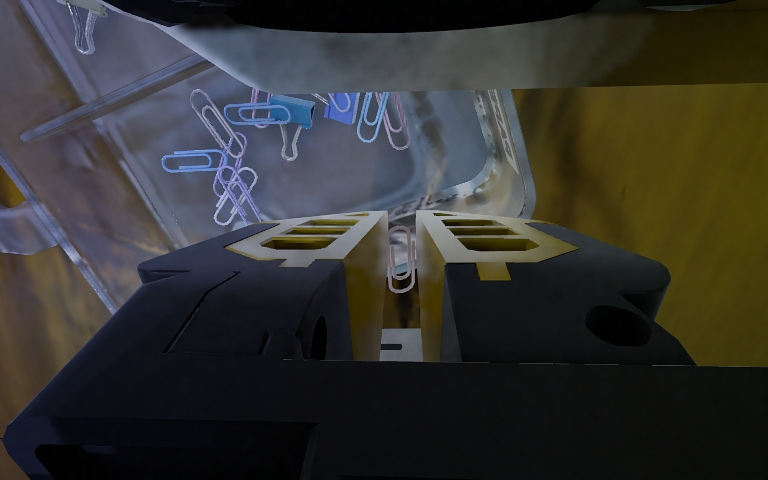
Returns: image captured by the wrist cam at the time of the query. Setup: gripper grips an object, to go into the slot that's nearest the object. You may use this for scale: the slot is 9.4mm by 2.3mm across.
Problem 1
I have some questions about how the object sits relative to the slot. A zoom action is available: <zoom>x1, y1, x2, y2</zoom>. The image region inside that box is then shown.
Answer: <zoom>320, 210, 510, 400</zoom>
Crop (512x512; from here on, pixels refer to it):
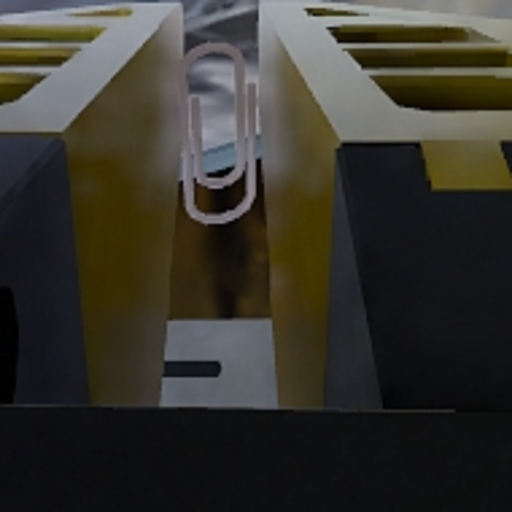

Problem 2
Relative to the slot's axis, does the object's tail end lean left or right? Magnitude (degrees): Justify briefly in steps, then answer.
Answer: Leading end at (221, 221)
20 mm back along its center line: (217, 104)
If it were straight, that would be at (202, 100)
The difference has a component of 14.1 px right
At about 9.85 px/mm, that's 14.1 / 9.85 = 1.4 mm
Its tail end leans asin(1.4 / 20) = 4° that way, so its leading end points left
Answer: 4 deg right

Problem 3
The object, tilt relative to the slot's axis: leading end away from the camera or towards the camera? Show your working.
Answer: If it were straight, the object would be seen about 38° from end-on
It's seen about 36° from end-on
Its tail end leans 38 - 36 = 2° towards the camera, so its leading end points away from the camera
Answer: away

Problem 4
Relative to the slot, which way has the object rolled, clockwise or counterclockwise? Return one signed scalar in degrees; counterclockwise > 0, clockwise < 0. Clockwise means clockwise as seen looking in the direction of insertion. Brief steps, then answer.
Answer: Across its leading end, its midline runs from (196, 227) to (246, 216)
Matched to the slot, that would run from (195, 221) to (247, 222)
So it's rolled about 16° counterclockwise
Answer: 16

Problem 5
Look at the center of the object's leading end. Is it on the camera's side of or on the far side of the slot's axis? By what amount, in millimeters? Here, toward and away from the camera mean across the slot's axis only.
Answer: 7.3 mm to the far side

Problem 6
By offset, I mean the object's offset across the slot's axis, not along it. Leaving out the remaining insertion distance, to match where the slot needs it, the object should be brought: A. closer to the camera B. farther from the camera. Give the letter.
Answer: A

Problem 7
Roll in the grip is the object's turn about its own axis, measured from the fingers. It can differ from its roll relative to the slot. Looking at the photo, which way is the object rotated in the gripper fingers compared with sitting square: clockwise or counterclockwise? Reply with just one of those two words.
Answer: counterclockwise

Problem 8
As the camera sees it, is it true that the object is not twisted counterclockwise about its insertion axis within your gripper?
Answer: No
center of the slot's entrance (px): (183, 368)
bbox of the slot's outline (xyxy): [145, 360, 222, 377]
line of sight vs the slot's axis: 32 deg
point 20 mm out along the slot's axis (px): (160, 271)
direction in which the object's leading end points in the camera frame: [0.05, 0.69, 0.72]

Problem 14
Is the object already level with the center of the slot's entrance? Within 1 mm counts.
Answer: no
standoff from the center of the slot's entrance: 17.0 mm
